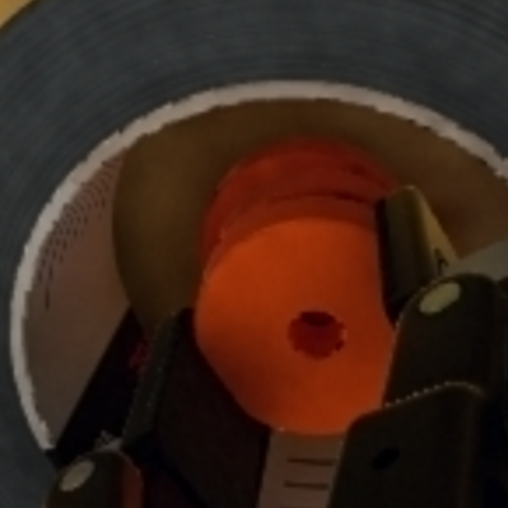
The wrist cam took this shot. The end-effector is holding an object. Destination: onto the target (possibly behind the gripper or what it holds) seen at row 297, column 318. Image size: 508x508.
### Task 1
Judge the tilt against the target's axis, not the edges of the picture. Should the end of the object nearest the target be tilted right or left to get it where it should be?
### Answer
right

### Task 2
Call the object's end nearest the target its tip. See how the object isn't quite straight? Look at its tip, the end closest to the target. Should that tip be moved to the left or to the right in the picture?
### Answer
Right
